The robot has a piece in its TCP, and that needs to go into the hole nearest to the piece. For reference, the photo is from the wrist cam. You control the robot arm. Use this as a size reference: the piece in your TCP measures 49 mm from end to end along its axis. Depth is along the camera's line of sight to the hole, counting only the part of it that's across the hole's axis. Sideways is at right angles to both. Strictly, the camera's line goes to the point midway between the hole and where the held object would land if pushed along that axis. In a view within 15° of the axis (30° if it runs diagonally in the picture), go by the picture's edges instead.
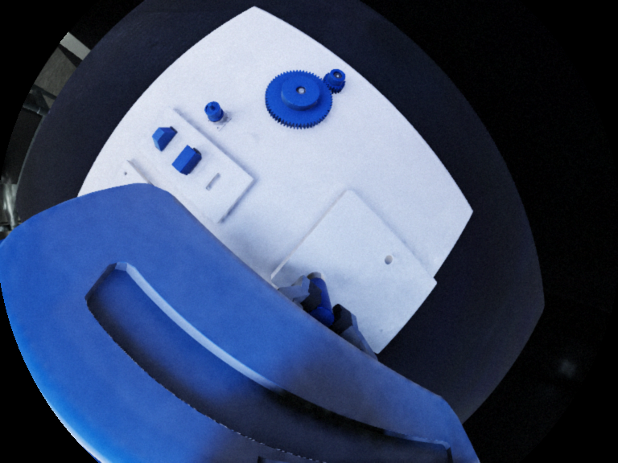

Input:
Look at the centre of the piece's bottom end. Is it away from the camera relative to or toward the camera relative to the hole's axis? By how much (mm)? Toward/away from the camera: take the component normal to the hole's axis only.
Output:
4.6 mm toward
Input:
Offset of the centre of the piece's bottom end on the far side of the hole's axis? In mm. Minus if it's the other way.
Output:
-4.6
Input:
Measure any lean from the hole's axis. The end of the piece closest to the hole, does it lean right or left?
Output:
It leans right.
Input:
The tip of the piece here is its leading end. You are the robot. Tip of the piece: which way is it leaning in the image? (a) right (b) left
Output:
a
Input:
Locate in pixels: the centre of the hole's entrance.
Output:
[315, 281]
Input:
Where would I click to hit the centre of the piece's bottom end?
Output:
[316, 286]
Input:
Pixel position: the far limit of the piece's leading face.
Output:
[320, 294]
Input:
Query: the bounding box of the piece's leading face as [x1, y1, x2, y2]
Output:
[306, 277, 326, 295]
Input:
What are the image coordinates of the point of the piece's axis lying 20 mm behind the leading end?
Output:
[317, 297]
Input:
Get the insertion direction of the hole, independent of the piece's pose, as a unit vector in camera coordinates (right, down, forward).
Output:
[-0.17, -0.10, 0.98]
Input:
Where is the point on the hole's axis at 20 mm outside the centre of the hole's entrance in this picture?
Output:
[320, 289]
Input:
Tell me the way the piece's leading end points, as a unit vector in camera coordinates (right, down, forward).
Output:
[-0.02, -0.13, 0.99]
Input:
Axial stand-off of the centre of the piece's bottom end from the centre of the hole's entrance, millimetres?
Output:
21.6 mm
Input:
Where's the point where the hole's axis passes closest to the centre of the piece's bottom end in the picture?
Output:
[320, 290]
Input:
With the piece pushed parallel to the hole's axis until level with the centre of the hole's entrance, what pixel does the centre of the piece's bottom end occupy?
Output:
[311, 278]
